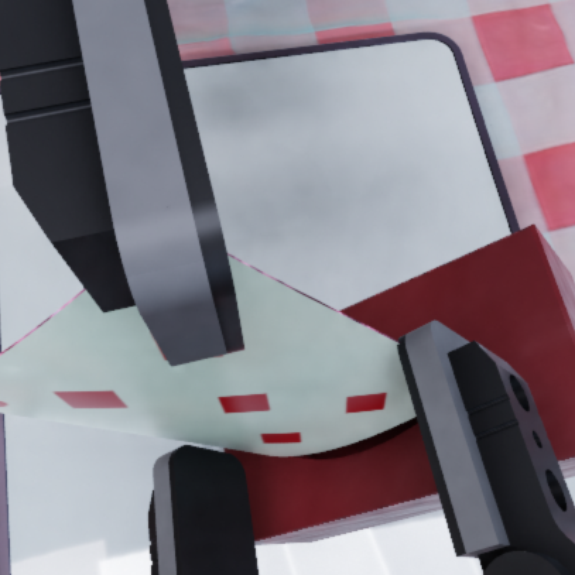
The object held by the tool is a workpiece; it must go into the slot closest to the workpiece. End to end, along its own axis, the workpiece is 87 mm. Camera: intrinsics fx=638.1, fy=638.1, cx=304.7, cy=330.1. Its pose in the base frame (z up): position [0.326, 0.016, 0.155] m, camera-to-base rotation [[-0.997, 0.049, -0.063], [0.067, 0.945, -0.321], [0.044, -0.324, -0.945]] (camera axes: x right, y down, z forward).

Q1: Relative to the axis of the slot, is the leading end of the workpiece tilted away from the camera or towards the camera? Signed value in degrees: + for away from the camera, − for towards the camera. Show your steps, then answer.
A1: Leading end at (369, 430)
50 mm back along its center line: (218, 389)
If it were straight, that would be at (228, 398)
The difference has a component of 11.7 px away from the camera
At about 4.39 px/mm, that's 11.7 / 4.39 = 2.7 mm
Its rear end leans asin(2.7 / 50) = 3° that way, so its leading end points towards the camera
Answer: -3
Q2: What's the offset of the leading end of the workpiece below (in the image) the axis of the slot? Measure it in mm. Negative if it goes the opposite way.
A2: 0.4
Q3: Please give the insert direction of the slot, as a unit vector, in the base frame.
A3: [-0.59, 0.00, -0.81]
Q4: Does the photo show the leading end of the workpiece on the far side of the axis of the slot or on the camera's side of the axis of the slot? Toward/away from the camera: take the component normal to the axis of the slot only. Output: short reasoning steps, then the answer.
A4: Leading end at (369, 430), slot at (372, 428)
Gap along the axis ≈ 6.8 mm
Pushed straight in, it lands at (383, 433)
Its miss has a component of 11.4 px towards the camera
Scale that way ≈ 3.7 px/mm
Offset = 11.4 / 3.7 = 3.1 mm
Answer: camera's side
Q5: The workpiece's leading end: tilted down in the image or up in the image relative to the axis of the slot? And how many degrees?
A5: 1 degree down
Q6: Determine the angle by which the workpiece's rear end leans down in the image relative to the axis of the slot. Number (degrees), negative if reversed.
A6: -1
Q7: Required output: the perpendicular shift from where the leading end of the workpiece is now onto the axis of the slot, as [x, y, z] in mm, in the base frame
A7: [2.2, -1.4, -1.6]
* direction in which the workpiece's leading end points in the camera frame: [0.59, 0.26, 0.76]
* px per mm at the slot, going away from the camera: 3.7
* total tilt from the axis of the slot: 3 degrees
